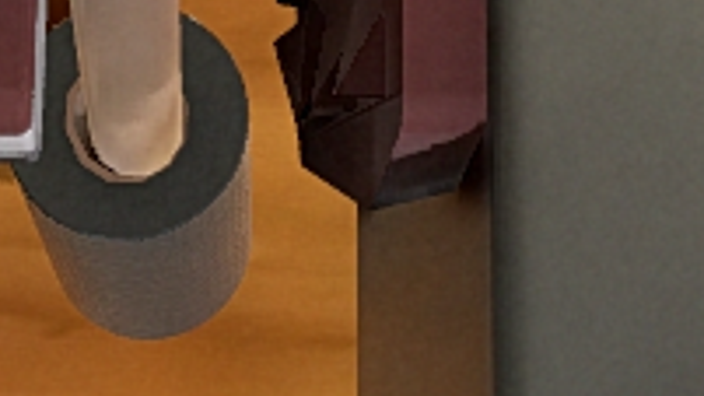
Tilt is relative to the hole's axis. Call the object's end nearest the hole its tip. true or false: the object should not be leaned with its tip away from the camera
true
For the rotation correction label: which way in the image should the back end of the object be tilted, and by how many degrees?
Left, 2°
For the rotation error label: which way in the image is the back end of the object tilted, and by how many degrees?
Right, 2°
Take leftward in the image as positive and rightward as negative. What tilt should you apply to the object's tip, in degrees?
-2°
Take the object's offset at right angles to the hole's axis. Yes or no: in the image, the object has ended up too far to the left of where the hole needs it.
No
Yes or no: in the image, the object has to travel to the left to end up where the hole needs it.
Yes
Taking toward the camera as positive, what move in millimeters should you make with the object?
-8.9 mm
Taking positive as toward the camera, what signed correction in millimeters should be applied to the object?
-8.9 mm
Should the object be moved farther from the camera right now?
Yes
